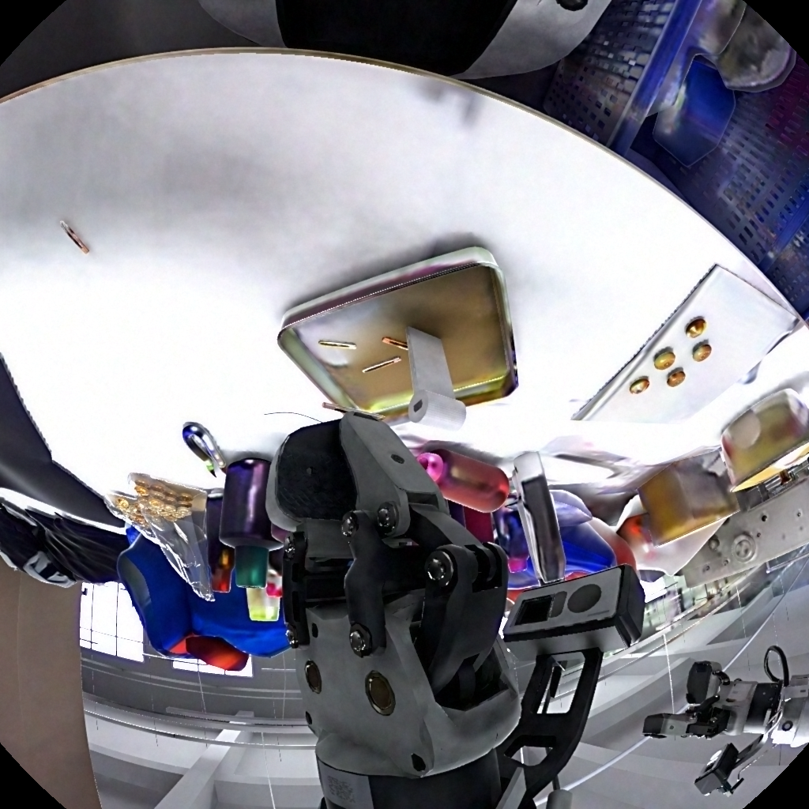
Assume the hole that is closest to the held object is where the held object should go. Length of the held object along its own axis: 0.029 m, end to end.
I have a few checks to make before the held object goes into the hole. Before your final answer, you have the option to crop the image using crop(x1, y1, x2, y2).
crop(300, 370, 460, 530)
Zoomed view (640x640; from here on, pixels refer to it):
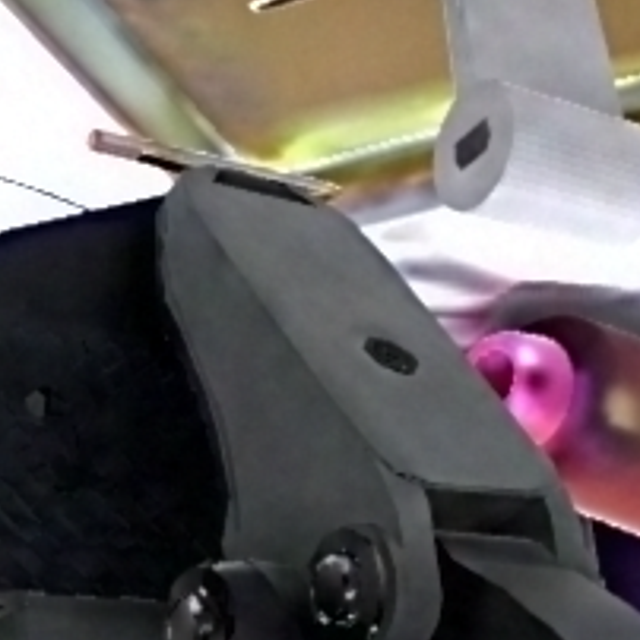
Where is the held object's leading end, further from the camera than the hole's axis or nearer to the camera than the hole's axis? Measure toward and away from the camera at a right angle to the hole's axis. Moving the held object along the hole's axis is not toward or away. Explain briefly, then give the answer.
Leading end at (337, 197), hole at (472, 145)
Gap along the axis ≈ 18.5 mm
Pushed straight in, it lands at (481, 232)
Its miss has a component of 30.5 px nearer to the camera
Scale that way ≈ 4.9 px/mm
Offset = 30.5 / 4.9 = 6.2 mm
Answer: Nearer
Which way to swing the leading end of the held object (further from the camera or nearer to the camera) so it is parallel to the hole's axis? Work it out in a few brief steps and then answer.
If it were straight, the held object would be seen about 62° from end-on
It's seen about 55° from end-on
Its rear end leans 62 - 55 = 7° nearer to the camera, so its leading end points further from the camera
Answer: Nearer
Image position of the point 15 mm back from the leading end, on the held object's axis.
(215, 168)
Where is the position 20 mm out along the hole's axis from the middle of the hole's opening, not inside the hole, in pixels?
(321, 103)
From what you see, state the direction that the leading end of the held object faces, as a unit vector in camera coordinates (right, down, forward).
[0.77, 0.21, 0.61]
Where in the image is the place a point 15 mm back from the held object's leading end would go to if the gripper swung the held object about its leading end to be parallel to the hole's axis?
(208, 165)
